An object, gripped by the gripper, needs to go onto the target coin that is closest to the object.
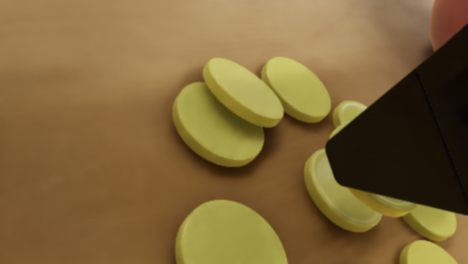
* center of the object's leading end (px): (370, 170)
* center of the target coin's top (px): (347, 185)
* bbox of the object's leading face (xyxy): [327, 128, 411, 217]
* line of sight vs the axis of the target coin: 56°
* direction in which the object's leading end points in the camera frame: [-0.49, 0.60, 0.63]
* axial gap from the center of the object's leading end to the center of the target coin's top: 17 mm
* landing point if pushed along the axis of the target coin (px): (331, 201)

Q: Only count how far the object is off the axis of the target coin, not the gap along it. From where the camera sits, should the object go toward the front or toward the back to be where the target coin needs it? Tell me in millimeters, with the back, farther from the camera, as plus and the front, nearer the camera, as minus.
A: +12 mm

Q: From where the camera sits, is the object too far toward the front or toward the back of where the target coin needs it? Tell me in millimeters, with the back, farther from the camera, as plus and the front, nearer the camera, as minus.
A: -12 mm

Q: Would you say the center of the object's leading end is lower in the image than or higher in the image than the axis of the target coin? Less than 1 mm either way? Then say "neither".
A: neither

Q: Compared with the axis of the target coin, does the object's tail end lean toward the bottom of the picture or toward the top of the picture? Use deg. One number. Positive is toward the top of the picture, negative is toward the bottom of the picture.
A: 0
